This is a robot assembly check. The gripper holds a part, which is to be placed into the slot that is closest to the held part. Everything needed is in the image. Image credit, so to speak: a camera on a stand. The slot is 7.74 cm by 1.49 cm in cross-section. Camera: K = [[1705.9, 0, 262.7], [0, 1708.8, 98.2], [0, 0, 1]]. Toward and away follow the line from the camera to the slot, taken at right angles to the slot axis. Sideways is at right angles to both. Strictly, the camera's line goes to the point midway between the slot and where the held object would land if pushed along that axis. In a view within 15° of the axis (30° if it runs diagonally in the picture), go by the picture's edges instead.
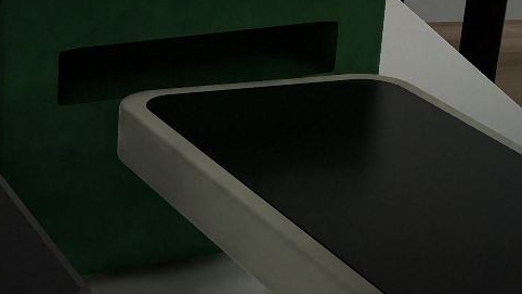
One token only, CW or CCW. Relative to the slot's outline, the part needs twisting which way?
CCW
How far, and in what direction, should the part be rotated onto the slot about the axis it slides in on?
2 degrees counterclockwise
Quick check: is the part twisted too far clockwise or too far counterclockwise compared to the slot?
clockwise
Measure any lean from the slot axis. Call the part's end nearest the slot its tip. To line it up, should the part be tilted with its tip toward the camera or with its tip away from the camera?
Tilt it 3° with its tip toward the camera.
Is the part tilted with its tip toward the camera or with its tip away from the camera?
It's tilted 3° with its tip away from the camera.
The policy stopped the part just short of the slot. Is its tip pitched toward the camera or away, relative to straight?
Its tip is pitched away from the camera.
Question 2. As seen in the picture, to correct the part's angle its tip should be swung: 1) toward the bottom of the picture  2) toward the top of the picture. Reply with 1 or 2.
2
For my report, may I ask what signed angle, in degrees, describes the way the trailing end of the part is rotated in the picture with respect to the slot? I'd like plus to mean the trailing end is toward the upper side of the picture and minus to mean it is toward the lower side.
+4°
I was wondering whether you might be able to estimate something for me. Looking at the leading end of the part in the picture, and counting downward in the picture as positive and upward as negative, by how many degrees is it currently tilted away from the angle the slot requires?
+4°
